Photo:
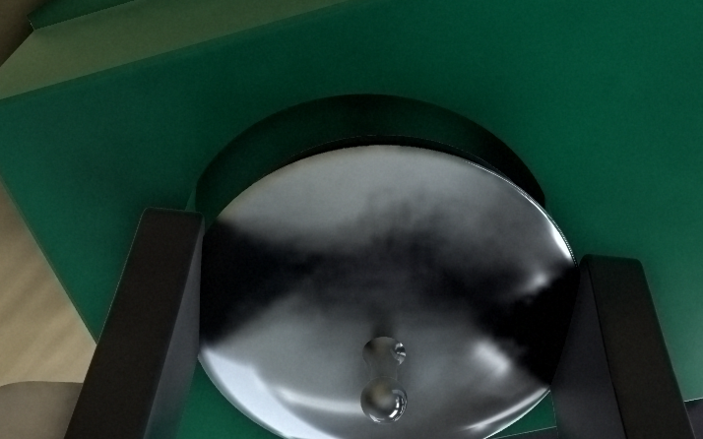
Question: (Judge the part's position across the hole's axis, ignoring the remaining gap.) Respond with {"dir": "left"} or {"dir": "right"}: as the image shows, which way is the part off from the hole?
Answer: {"dir": "right"}
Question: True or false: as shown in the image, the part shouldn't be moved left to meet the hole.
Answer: False
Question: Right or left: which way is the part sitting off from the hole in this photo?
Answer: right
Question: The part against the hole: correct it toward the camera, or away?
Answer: away
